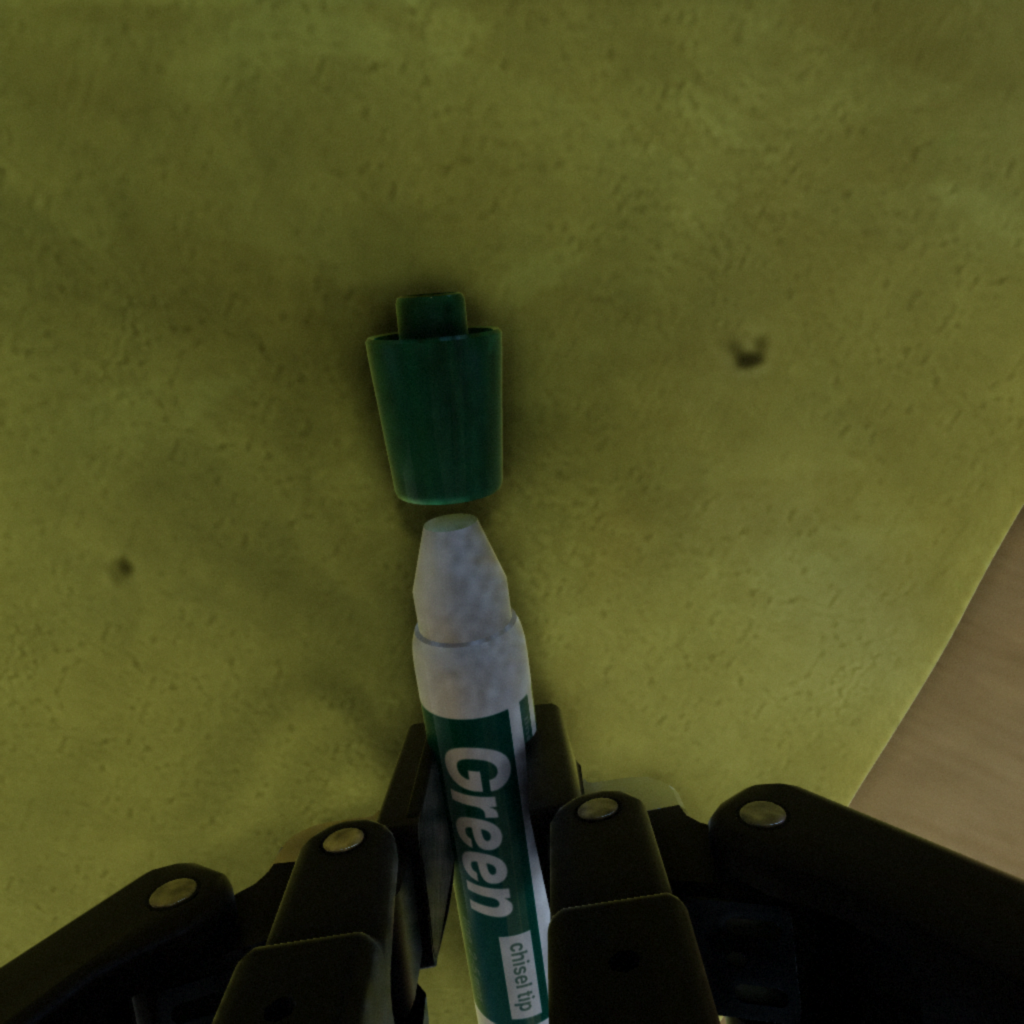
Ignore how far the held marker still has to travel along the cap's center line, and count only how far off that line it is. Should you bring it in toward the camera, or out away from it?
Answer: Out away from it
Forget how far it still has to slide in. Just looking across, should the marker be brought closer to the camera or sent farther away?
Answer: farther away
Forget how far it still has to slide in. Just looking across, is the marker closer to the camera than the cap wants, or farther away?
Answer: closer
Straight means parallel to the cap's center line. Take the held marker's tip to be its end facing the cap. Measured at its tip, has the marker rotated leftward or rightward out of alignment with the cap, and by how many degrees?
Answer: Leftward, 3°
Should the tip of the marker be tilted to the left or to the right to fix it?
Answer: The tip should be tilted to the right.
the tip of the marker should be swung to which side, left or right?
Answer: right
